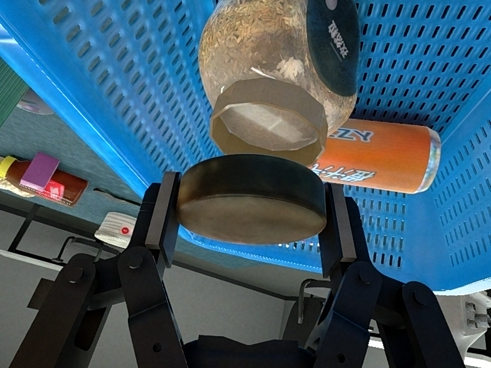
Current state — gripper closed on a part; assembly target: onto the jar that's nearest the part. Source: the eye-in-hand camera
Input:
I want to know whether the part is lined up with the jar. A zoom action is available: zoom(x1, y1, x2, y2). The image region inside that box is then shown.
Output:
zoom(140, 40, 400, 300)
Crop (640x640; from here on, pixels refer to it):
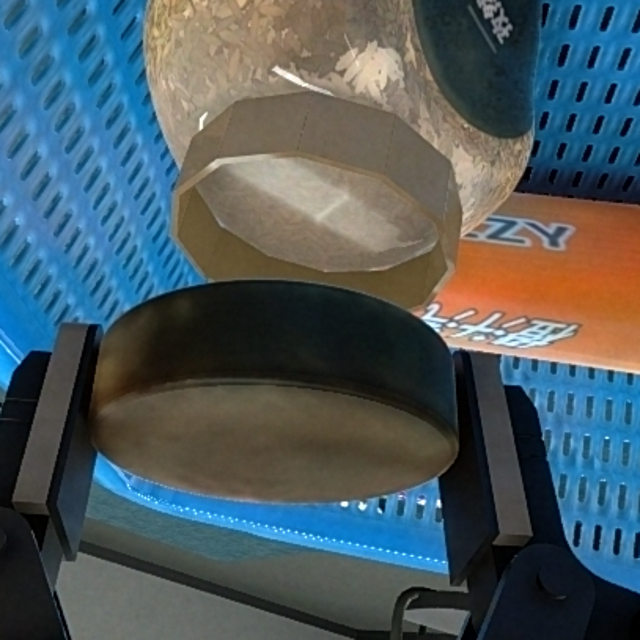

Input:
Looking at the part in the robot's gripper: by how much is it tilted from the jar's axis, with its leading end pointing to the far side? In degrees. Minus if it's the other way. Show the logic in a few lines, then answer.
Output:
Leading end at [275, 368]
10 mm back along its center line: [272, 417]
If it were straight, that would be at [263, 416]
The difference has a component of 0.4 px to the near side
At about 1.94 px/mm, that's 0.4 / 1.94 = 0.2 mm
Its back end leans asin(0.2 / 10) = 1° that way, so its leading end points to the far side
Answer: 1

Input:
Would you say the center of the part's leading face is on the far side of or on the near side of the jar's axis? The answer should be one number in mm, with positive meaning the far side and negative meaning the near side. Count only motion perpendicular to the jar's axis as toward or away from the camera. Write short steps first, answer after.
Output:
Leading end at [275, 368], jar at [306, 251]
Gap along the axis ≈ 26.8 mm
Pushed straight on, it lands at [303, 253]
Its miss has a component of 2.0 px to the far side
Scale that way ≈ 2.74 px/mm
Offset = 2.0 / 2.74 = 0.7 mm
Answer: 0.7

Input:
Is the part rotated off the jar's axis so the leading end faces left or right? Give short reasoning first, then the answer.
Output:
Leading end at [275, 368]
10 mm back along its center line: [272, 417]
If it were straight, that would be at [263, 416]
The difference has a component of 9.0 px right
At about 5.44 px/mm, that's 9.0 / 5.44 = 1.7 mm
Its back end leans asin(1.7 / 10) = 10° that way, so its leading end points left
Answer: left
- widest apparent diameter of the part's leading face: 353 px
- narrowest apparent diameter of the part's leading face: 154 px
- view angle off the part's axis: 65°
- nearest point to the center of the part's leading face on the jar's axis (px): [278, 367]
